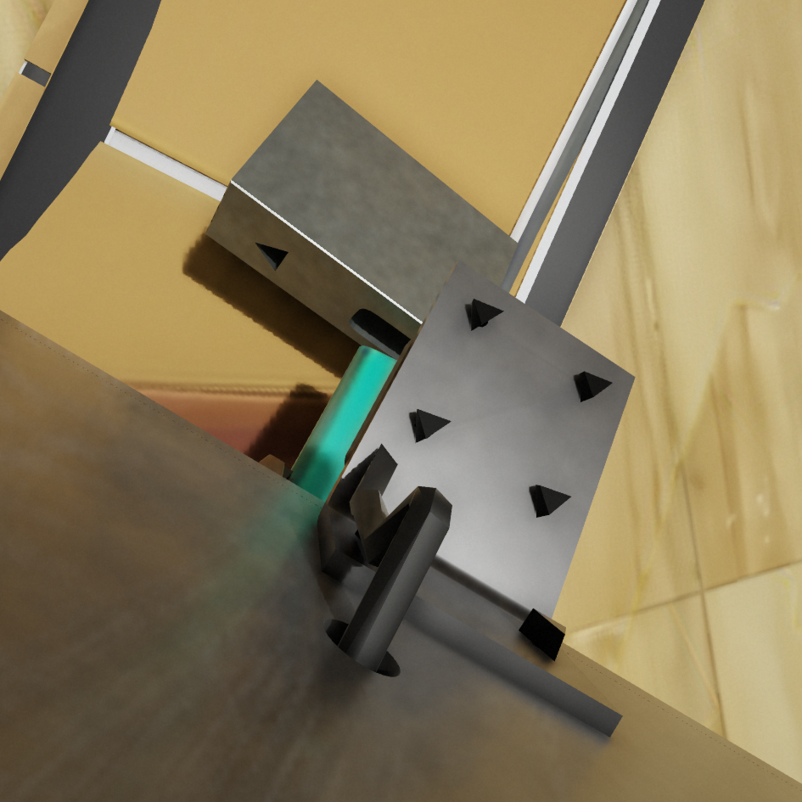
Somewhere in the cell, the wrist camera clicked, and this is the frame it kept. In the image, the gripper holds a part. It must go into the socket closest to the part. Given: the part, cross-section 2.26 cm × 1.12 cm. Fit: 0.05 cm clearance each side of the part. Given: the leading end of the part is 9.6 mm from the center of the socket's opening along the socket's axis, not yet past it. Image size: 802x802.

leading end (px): (393, 366)
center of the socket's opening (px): (386, 337)
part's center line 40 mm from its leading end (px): (336, 479)
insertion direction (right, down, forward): [0.37, -0.75, 0.55]
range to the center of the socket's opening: 19.9 cm
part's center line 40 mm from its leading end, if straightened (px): (337, 480)
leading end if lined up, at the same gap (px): (374, 360)
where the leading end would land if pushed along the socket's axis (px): (405, 343)
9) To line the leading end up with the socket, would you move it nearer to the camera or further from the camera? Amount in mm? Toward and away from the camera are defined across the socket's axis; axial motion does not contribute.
further, 1.7 mm
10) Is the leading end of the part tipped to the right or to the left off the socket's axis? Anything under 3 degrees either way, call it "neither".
neither
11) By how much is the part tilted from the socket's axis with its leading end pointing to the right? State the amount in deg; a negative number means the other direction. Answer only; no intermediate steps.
1
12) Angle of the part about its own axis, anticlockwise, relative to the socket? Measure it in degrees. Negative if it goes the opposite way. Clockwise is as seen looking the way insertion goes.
14
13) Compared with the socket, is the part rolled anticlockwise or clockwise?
anticlockwise
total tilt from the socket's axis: 1 degree
